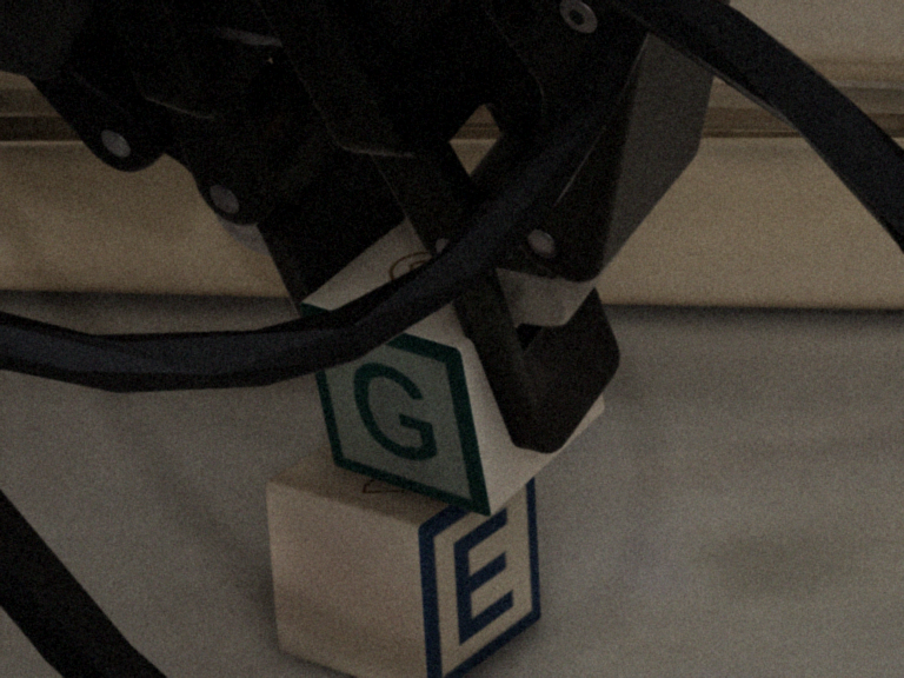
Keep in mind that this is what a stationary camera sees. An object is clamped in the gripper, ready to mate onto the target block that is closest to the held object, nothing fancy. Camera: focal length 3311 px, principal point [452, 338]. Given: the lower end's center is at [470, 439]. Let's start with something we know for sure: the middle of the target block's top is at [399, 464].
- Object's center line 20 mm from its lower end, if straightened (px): [463, 317]
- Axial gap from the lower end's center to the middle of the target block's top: 6.0 mm
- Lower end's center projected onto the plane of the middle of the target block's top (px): [472, 474]
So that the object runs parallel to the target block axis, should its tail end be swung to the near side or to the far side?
Far side
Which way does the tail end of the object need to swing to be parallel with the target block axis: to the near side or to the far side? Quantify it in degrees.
Far side, 9 degrees
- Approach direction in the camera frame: [0.05, 0.91, 0.41]
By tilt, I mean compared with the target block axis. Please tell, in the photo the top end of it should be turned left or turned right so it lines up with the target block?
right
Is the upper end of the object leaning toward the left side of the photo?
Yes
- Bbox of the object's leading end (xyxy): [332, 363, 608, 520]
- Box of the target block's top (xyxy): [259, 405, 537, 527]
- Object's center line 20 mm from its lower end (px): [449, 329]
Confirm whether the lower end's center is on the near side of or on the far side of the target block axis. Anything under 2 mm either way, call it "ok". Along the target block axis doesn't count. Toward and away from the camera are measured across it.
Near side
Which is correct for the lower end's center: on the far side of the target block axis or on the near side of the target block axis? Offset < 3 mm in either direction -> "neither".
Near side
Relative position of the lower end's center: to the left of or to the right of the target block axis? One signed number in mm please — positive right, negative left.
+10.9
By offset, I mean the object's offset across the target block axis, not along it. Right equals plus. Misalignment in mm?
10.9 mm
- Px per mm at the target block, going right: 6.6
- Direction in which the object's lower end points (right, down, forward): [0.16, 0.82, 0.55]
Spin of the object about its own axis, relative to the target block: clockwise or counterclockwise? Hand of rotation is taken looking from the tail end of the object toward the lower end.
Clockwise
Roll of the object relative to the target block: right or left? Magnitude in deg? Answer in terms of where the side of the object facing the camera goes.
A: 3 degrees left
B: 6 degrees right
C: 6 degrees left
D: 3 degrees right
A
